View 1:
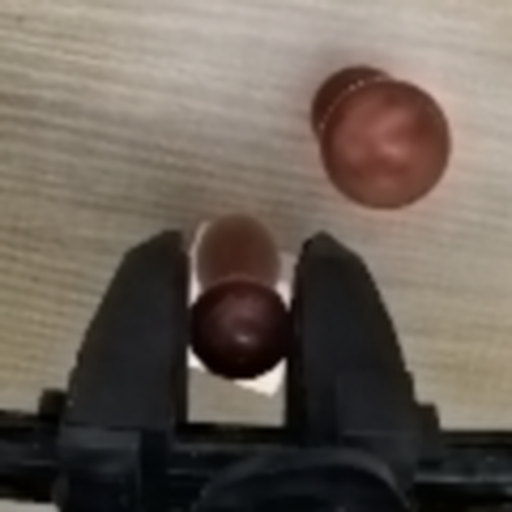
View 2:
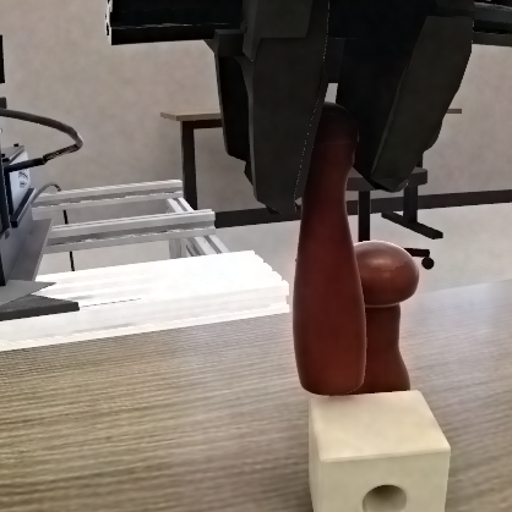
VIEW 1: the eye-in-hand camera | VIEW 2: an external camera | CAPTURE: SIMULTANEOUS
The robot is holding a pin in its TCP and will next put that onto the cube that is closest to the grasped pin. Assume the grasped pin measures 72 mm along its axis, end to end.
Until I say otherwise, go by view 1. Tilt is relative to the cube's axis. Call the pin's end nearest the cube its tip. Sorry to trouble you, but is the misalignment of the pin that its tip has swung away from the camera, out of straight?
Yes
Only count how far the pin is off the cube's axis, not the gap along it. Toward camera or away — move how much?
20.2 mm away from the camera.
